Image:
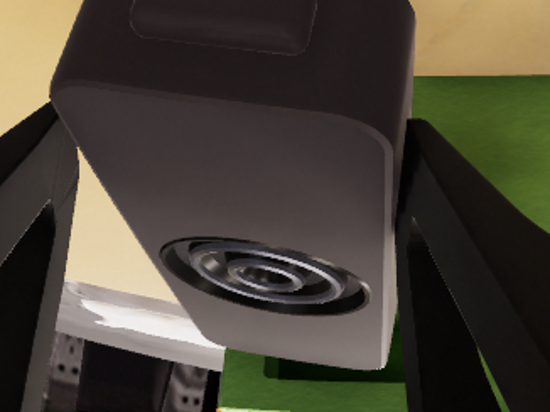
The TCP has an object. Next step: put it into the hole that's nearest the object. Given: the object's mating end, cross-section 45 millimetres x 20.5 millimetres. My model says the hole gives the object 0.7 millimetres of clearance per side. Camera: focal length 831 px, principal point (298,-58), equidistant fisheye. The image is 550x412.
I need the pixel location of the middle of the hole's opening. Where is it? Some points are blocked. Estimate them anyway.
(357,340)
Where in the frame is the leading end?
(302,323)
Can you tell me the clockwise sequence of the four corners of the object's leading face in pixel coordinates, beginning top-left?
(238,276), (384,297), (371,372), (221,348)
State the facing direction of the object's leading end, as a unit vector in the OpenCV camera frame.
[0.09, 0.66, 0.74]
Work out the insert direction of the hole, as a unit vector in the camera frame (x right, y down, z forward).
[0.07, 0.65, 0.76]
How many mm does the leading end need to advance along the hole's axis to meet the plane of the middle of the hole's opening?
Unclear from nearly end-on: roughly 0 to 12 mm. A look from the side would settle it.
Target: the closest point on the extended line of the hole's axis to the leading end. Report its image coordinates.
(357,337)
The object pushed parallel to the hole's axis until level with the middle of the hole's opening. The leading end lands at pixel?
(303,327)
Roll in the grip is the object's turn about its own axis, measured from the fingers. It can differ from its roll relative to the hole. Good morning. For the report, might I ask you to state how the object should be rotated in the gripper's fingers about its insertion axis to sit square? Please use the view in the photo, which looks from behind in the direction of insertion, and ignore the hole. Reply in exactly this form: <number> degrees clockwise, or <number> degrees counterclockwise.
10 degrees counterclockwise
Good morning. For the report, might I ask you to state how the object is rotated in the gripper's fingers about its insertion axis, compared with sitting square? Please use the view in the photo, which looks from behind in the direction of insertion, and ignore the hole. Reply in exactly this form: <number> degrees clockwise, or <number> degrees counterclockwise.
10 degrees clockwise
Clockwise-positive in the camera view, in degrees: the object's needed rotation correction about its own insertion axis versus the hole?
-7°
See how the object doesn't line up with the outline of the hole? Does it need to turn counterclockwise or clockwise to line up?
counterclockwise
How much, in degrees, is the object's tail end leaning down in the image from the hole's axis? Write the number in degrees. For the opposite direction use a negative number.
-1
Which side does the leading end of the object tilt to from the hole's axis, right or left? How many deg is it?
Right, 1°
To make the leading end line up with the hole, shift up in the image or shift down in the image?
Down
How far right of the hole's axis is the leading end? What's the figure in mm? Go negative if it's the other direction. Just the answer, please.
-13.4
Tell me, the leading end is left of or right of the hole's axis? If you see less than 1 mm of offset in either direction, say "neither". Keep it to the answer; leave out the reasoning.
Left
